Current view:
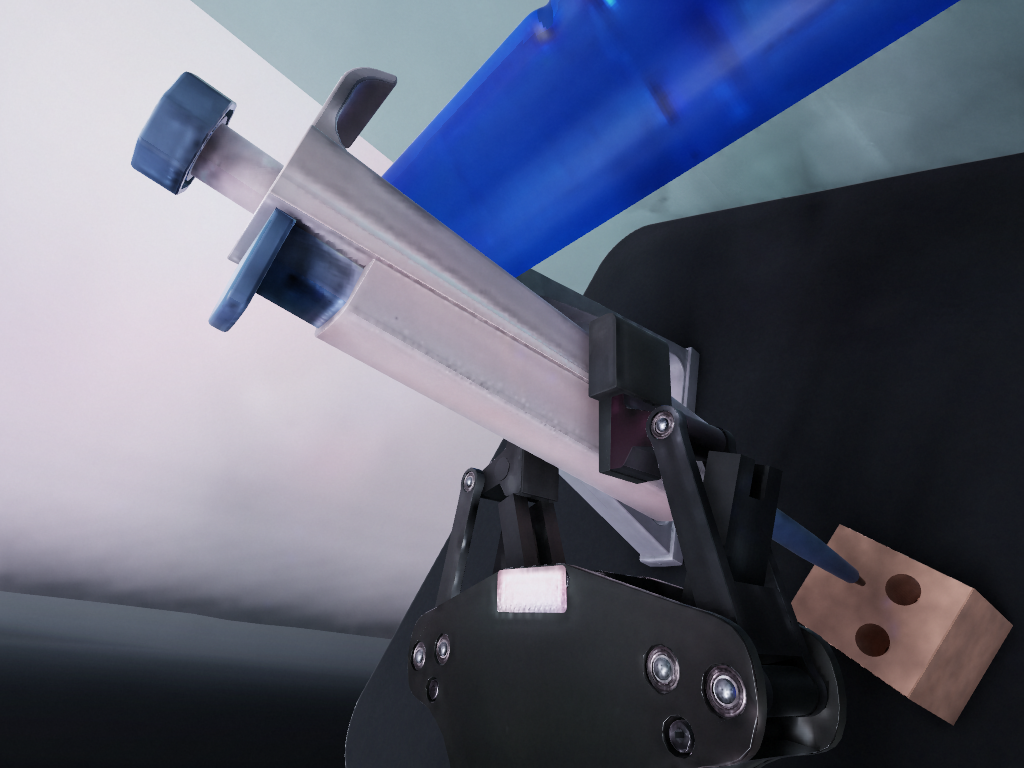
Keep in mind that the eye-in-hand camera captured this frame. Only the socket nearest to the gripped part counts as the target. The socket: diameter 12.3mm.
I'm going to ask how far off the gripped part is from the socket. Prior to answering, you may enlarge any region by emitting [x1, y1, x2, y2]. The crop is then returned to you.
[790, 540, 940, 690]
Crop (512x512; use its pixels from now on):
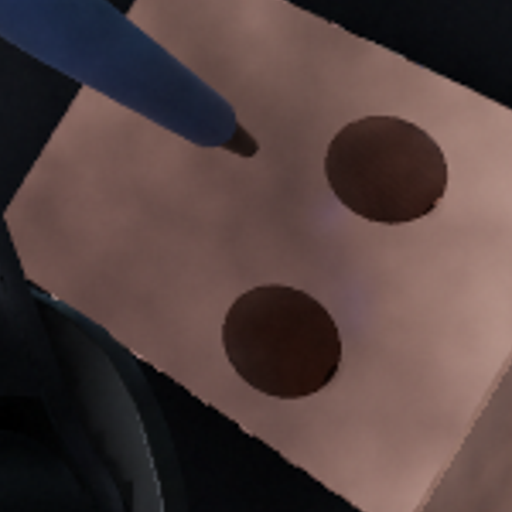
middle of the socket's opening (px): [385, 169]
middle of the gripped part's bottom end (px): [245, 145]
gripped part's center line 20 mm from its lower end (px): [156, 85]
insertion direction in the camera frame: [0.73, 0.50, 0.47]
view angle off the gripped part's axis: 26°
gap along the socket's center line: 29.6 mm
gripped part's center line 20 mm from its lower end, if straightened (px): [159, 79]
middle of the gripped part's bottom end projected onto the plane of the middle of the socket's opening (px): [359, 233]

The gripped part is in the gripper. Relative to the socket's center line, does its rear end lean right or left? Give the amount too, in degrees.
1° left

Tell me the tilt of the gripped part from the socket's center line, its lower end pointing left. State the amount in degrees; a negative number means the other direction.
-1

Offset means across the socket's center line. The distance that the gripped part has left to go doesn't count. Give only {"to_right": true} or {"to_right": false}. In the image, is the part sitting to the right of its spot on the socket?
{"to_right": false}

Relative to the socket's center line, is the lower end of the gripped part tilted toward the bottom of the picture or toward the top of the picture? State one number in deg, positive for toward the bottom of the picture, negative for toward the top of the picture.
-1

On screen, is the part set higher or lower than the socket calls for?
lower

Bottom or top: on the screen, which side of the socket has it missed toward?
bottom
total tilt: 2°
